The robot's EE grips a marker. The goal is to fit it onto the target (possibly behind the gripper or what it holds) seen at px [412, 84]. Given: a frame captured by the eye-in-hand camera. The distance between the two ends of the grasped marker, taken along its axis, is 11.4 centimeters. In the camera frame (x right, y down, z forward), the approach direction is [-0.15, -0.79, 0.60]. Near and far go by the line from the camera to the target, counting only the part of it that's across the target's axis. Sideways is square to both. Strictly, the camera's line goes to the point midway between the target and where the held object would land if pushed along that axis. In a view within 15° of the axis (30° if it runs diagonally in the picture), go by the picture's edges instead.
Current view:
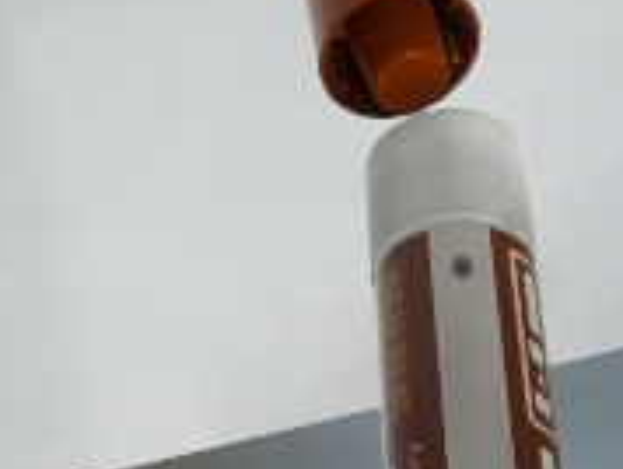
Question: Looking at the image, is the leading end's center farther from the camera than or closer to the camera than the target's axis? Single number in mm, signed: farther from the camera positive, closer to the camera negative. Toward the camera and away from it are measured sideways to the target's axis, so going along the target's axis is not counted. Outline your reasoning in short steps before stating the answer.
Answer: Leading end at (443, 166), target at (412, 84)
Gap along the axis ≈ 4.4 mm
Pushed straight on, it lands at (434, 140)
Its miss has a component of 60.2 px farther from the camera
Scale that way ≈ 6.62 px/mm
Offset = 60.2 / 6.62 = 9.1 mm
Answer: +9.1

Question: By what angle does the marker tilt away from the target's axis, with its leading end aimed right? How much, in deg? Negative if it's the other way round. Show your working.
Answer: Leading end at (443, 166)
30 mm back along its center line: (463, 373)
If it were straight, that would be at (517, 357)
The difference has a component of 56.2 px left
At about 9.87 px/mm, that's 56.2 / 9.87 = 5.7 mm
Its back end leans asin(5.7 / 30) = 11° that way, so its leading end points right
Answer: +11

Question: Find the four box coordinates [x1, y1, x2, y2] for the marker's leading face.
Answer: [364, 106, 523, 221]

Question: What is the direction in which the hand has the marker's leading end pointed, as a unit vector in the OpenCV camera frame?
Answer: [0.02, -0.84, 0.55]

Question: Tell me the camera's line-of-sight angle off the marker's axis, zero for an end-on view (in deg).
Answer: 45°

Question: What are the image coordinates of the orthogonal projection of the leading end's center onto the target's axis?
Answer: (422, 110)
